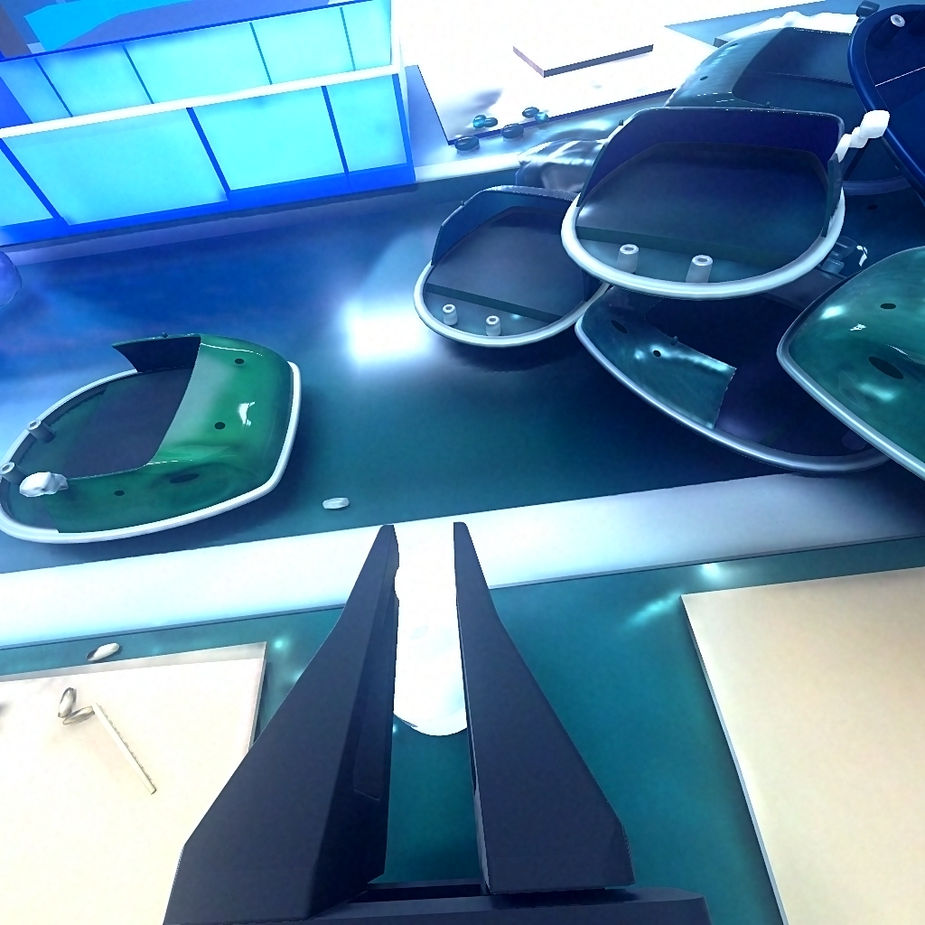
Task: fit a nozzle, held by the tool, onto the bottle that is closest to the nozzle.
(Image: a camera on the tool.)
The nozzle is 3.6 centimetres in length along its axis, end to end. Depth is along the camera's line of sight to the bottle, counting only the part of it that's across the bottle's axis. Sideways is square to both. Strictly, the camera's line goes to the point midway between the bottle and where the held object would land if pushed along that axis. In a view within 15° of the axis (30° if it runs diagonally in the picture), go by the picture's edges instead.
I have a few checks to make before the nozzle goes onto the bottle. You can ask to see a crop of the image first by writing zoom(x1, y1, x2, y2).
zoom(280, 460, 540, 720)
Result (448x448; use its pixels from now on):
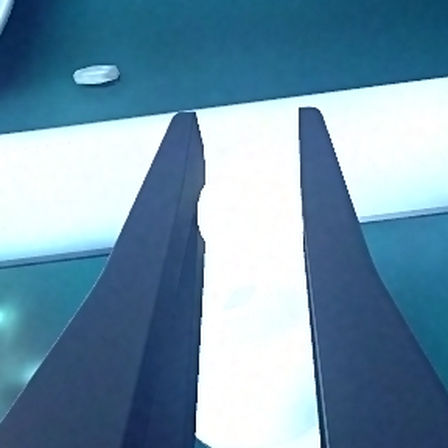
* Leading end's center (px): x=256, y=222
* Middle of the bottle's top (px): x=231, y=281
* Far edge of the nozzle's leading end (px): x=234, y=178
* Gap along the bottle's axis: 11.9 mm
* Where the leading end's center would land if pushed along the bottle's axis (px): x=266, y=247
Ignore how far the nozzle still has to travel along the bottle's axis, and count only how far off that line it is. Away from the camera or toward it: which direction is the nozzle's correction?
Toward the camera.
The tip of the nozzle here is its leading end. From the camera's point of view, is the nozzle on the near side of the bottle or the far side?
The far side.
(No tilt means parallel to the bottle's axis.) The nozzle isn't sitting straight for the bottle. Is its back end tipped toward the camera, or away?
Toward
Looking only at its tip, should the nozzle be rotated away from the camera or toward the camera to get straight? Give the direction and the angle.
Toward the camera, 16°
